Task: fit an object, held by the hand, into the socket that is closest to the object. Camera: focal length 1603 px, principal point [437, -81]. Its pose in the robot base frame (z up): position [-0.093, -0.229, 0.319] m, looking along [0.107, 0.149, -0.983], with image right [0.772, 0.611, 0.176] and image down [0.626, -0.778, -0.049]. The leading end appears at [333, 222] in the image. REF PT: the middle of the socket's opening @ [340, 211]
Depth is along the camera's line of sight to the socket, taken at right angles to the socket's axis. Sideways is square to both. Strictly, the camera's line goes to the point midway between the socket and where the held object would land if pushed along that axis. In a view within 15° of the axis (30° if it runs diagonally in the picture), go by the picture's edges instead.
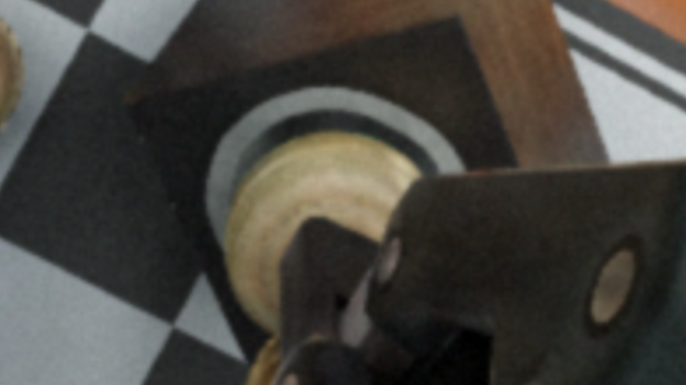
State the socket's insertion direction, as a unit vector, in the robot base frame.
[0.00, 0.53, -0.85]

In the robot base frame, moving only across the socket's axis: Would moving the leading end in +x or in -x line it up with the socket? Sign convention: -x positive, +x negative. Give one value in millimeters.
-1

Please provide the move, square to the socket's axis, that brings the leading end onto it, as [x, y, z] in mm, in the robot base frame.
[0.8, -1.1, -0.7]

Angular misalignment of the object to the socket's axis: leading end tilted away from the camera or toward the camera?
away

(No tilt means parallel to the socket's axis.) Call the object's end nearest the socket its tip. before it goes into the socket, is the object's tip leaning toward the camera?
no
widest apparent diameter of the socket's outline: 231 px
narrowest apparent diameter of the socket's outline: 191 px
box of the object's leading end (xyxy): [229, 127, 435, 314]
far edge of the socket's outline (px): [303, 298]
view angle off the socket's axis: 35°
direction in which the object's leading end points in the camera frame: [-0.08, -0.28, 0.96]
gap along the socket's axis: 5 mm
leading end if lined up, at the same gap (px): [331, 232]
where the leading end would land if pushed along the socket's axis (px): [341, 202]
